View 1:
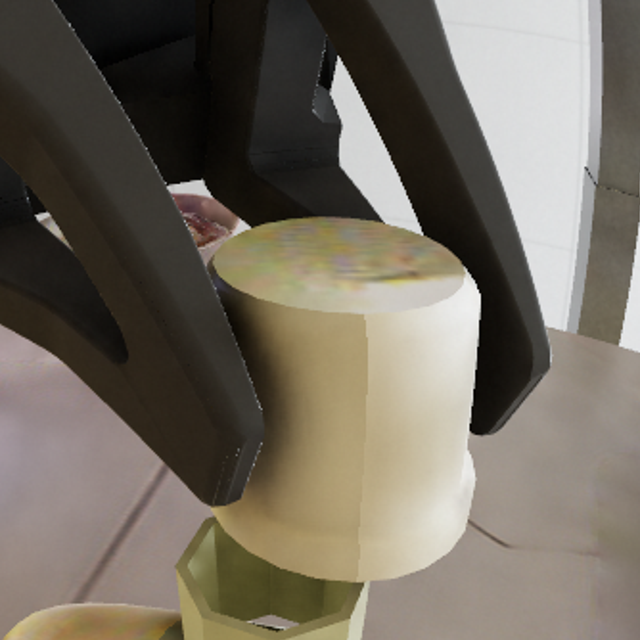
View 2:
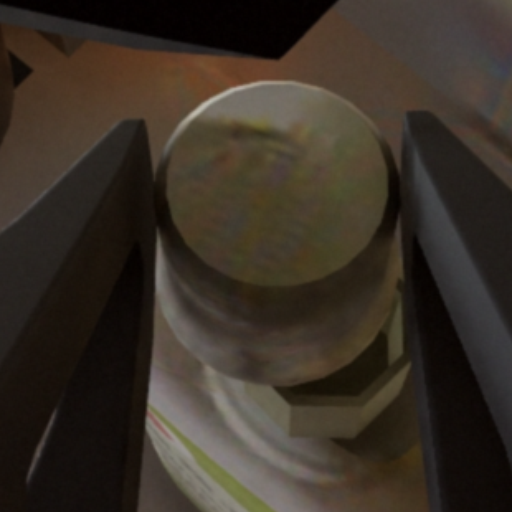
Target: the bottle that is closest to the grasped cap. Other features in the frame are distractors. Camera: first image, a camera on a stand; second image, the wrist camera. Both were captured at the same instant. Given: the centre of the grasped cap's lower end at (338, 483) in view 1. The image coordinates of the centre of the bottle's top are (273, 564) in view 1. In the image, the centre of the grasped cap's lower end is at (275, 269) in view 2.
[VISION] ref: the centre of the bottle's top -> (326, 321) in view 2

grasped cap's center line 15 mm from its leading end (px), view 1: (341, 365)
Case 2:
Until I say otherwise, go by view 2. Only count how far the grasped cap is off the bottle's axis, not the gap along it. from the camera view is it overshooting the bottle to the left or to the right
to the left
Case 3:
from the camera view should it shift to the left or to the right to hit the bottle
to the right
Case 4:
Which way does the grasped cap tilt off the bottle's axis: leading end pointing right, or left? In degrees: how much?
left, 1°
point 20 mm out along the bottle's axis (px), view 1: (270, 428)
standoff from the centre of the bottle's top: 12.7 mm
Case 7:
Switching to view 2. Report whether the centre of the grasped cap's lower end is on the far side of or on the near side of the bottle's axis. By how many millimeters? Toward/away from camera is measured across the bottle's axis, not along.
far side, 2.6 mm
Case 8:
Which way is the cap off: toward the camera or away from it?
Away from the camera, 2.6 mm.
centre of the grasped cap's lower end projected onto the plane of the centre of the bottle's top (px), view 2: (275, 300)
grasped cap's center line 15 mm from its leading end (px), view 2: (276, 223)
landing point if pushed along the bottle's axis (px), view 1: (333, 565)
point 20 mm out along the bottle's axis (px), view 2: (333, 273)
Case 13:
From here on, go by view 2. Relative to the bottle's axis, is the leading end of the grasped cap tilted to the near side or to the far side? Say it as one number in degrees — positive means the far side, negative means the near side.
-1
